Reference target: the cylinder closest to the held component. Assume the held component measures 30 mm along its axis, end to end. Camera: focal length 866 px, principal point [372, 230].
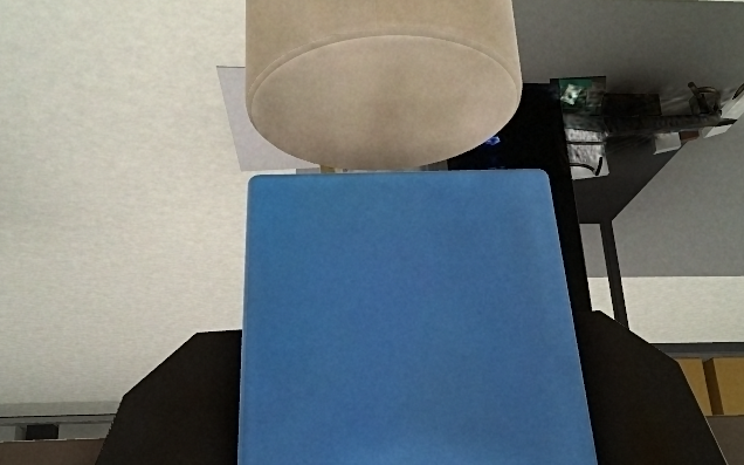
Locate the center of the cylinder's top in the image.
[384, 113]
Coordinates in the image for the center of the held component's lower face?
[392, 245]
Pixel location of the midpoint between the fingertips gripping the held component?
[401, 390]
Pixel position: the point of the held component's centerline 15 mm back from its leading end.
[400, 384]
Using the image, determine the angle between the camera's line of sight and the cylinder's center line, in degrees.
60
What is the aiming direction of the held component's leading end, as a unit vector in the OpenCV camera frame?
[-0.04, -0.87, 0.50]
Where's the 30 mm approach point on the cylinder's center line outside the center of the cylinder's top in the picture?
[401, 392]
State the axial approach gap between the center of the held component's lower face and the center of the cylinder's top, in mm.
14.5
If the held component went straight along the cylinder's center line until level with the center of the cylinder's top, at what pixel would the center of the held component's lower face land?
[384, 121]
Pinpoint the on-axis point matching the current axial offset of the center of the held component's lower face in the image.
[392, 239]
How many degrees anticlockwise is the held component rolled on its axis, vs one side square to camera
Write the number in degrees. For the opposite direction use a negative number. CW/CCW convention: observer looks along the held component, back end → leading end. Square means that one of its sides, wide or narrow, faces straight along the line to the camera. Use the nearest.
-4
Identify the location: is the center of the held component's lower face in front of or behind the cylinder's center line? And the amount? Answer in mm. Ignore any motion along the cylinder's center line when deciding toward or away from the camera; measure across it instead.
1.8 mm behind
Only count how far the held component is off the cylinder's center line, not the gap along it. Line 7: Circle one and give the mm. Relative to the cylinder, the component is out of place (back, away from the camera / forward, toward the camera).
Back, away from the camera, 1.8 mm
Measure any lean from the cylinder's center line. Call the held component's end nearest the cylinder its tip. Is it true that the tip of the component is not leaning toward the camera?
Yes
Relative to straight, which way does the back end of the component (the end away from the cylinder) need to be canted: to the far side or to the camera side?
Far side
